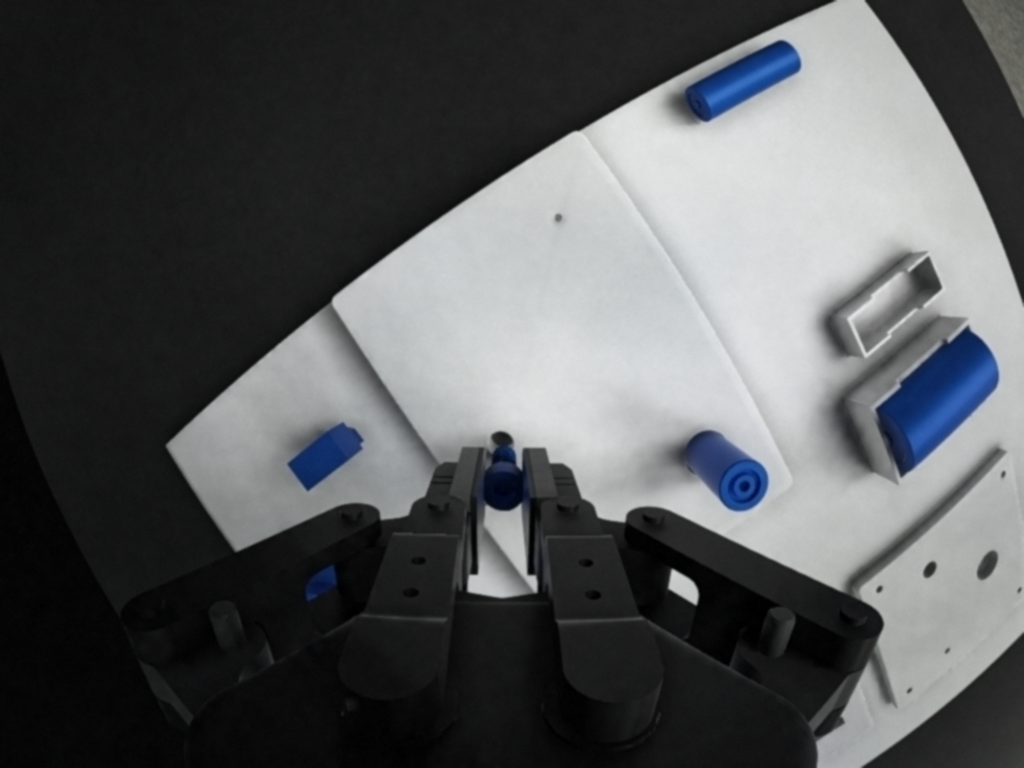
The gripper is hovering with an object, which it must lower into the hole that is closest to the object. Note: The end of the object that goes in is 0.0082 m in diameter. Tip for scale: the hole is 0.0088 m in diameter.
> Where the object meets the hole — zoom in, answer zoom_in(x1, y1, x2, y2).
zoom_in(460, 390, 560, 490)
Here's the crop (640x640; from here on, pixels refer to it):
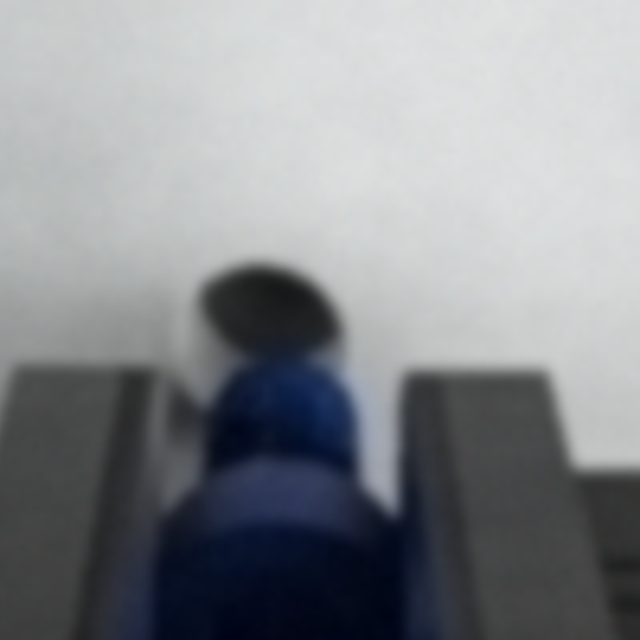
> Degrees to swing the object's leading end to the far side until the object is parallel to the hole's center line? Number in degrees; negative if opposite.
4
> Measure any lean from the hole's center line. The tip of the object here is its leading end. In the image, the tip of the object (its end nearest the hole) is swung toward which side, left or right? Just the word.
left
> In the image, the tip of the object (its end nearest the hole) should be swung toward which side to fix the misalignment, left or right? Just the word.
right
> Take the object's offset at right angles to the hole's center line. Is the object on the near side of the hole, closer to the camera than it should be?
No
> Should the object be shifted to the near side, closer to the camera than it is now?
Yes
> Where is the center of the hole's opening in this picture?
[259, 347]
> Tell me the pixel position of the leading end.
[282, 429]
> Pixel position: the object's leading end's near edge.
[302, 357]
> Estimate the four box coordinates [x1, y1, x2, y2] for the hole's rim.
[175, 265, 343, 428]
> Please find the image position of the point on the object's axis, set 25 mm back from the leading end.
[278, 621]
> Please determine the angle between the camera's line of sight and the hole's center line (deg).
15°
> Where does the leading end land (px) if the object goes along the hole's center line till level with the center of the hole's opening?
[286, 413]
